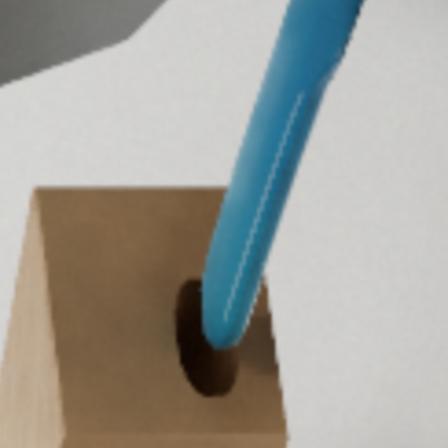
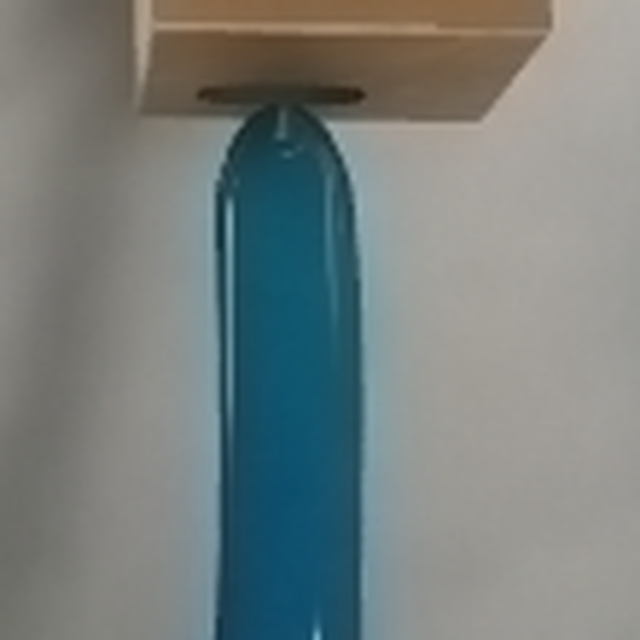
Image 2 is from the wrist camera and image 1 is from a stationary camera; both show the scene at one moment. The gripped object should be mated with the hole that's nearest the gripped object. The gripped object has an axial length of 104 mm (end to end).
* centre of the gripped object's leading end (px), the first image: (213, 331)
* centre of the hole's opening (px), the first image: (206, 337)
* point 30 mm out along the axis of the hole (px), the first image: (247, 145)
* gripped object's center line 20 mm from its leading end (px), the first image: (254, 205)
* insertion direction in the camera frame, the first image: [-0.13, 0.60, 0.79]
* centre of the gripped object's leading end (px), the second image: (283, 106)
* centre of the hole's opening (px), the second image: (281, 95)
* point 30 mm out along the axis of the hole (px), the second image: (291, 451)
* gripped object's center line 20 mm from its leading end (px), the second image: (286, 343)
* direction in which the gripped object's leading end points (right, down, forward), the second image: [-0.01, -1.00, 0.10]
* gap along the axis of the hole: 0.8 mm
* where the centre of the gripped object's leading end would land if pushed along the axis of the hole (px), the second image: (282, 97)
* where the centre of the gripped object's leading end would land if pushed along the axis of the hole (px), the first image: (212, 335)

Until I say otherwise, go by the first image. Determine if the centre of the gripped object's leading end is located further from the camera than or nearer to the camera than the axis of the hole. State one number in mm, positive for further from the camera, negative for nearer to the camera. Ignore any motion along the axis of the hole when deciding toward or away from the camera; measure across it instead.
0.4

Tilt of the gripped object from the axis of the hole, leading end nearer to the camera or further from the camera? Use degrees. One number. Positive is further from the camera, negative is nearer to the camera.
-1
